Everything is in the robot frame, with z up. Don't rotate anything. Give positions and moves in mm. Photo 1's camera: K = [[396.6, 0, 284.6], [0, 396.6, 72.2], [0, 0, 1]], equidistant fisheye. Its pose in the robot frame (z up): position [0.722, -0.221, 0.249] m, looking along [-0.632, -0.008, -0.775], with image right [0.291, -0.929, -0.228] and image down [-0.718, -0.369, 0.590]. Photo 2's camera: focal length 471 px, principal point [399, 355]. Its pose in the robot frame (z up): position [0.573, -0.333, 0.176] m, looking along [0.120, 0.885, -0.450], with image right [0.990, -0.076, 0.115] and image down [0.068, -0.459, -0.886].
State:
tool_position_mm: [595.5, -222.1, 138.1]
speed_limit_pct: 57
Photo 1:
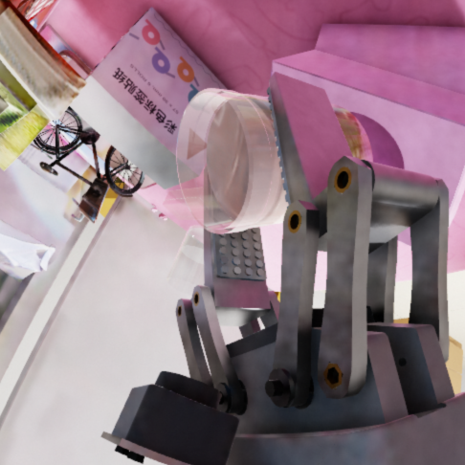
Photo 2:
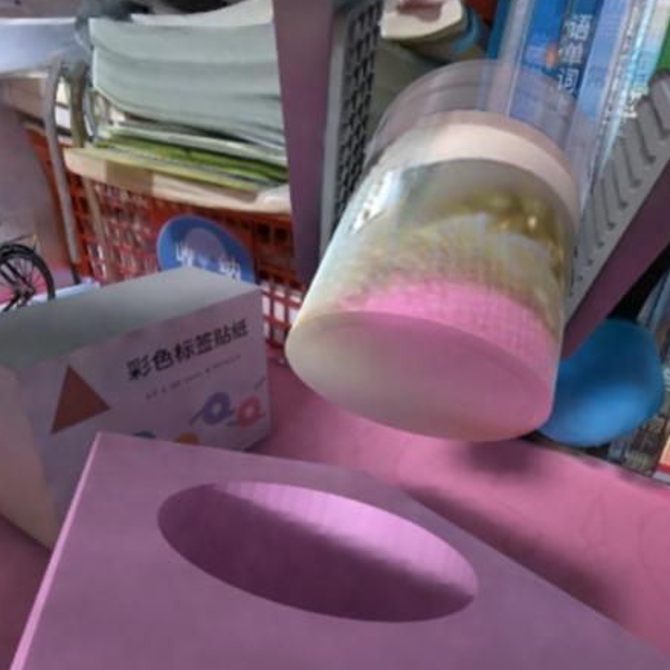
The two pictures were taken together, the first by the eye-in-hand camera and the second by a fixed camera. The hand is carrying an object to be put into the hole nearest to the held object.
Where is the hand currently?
[595.5, -222.1, 138.1]

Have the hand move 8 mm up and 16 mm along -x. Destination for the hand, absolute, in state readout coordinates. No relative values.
[579.5, -222.1, 146.1]

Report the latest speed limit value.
57%
